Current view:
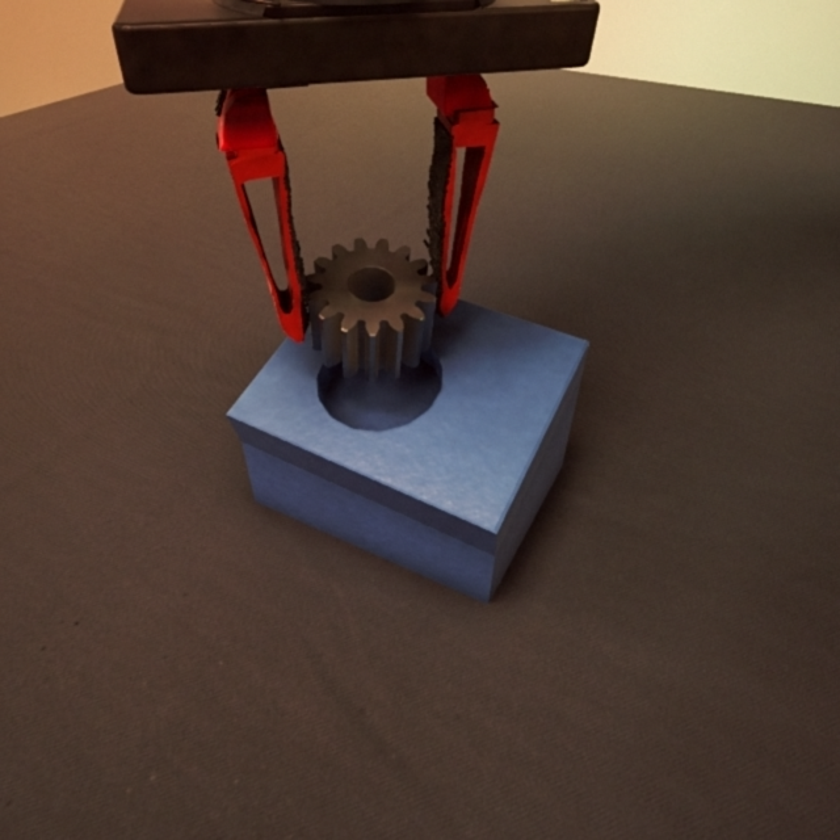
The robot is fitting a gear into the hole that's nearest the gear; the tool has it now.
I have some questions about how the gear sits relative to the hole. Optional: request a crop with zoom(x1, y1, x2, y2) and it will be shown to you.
zoom(250, 220, 560, 530)
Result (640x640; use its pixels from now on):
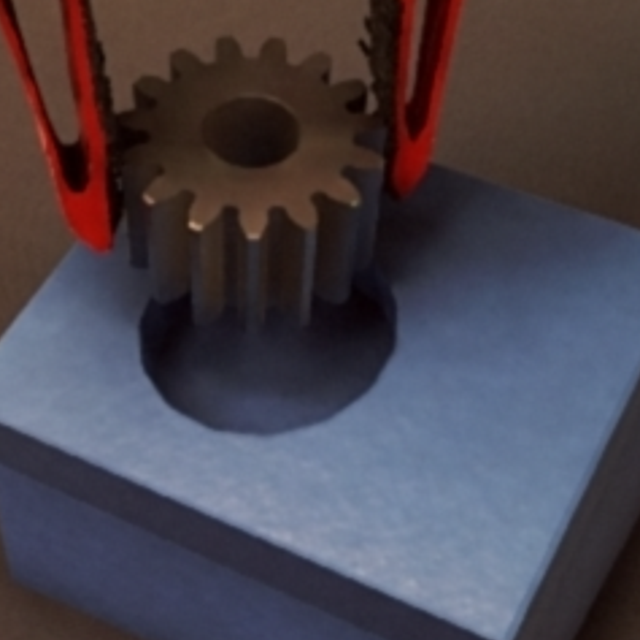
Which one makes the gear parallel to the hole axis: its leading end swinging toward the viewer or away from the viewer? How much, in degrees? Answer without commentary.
3° toward
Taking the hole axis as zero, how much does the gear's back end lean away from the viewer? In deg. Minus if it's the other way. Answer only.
-3
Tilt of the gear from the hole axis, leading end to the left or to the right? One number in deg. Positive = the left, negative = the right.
+8
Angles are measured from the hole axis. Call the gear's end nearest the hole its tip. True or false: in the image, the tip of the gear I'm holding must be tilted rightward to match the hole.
True
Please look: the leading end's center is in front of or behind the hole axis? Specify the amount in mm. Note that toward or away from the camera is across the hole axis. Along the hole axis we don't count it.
14 mm behind
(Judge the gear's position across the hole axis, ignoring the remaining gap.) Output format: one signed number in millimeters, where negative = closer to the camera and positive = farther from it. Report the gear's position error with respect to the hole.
14
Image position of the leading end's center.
(250, 234)
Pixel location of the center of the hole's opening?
(267, 324)
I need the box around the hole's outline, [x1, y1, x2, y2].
[138, 225, 396, 435]
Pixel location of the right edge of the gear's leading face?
(371, 220)
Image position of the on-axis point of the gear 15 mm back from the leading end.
(251, 174)
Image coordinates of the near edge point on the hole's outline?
(289, 432)
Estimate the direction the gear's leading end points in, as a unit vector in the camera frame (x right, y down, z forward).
[-0.07, 0.52, 0.85]
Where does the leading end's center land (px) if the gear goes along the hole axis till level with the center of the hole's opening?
(255, 260)
